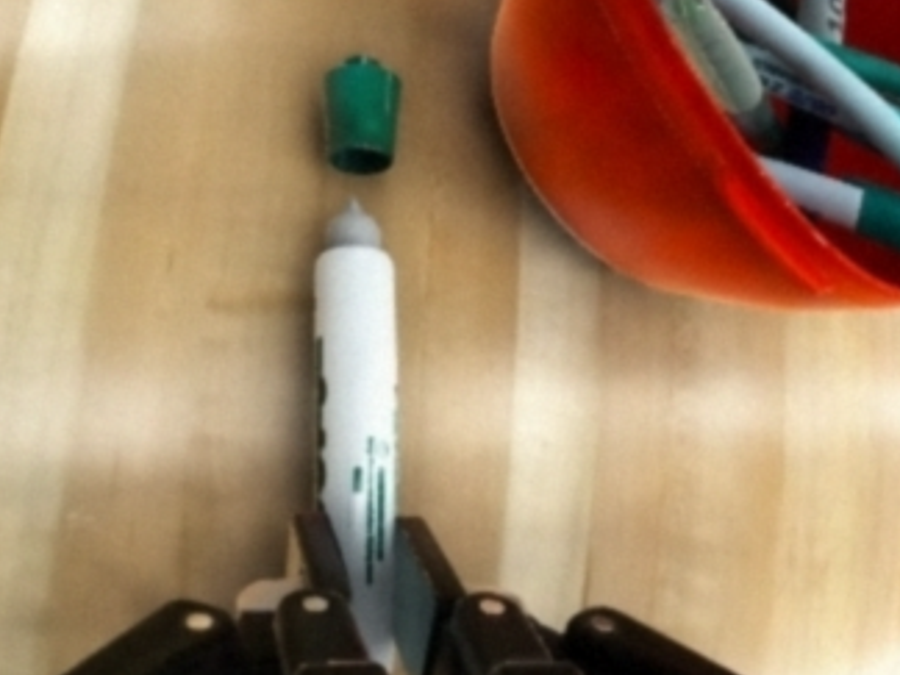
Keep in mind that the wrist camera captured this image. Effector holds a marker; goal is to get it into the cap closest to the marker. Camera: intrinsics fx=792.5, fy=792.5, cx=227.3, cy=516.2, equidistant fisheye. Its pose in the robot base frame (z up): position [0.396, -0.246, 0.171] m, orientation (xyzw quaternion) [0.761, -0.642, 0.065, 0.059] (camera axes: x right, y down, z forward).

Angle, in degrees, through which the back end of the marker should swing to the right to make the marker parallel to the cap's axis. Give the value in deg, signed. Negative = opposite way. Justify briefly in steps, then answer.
Leading end at (352, 198)
50 mm back along its center line: (356, 411)
If it were straight, that would be at (344, 412)
The difference has a component of 12.0 px to the right
At about 4.63 px/mm, that's 12.0 / 4.63 = 2.6 mm
Its back end leans asin(2.6 / 50) = 3° that way, so its leading end points to the left
Final answer: -3

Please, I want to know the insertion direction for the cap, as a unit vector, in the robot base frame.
[0.99, 0.10, 0.00]

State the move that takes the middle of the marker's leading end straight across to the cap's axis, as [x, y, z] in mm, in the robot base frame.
[0.2, -1.5, 0.7]

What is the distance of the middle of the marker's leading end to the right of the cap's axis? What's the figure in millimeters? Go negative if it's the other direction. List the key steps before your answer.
Leading end at (352, 198), cap at (360, 161)
Gap along the axis ≈ 9.6 mm
Pushed straight in, it lands at (353, 161)
Its miss has a component of 7.2 px to the left
Scale that way ≈ 4.31 px/mm
Offset = 7.2 / 4.31 = 1.7 mm
Final answer: -1.7

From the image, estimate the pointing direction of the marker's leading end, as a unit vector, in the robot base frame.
[0.99, 0.14, -0.04]

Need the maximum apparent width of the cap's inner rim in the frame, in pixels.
60 px

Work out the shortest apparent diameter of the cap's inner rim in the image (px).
26 px

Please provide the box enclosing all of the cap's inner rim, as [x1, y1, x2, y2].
[330, 148, 390, 174]

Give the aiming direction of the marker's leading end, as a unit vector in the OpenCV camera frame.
[0.02, -1.00, 0.04]

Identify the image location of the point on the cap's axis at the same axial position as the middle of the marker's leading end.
(359, 198)

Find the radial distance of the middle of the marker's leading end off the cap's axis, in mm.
1.7 mm
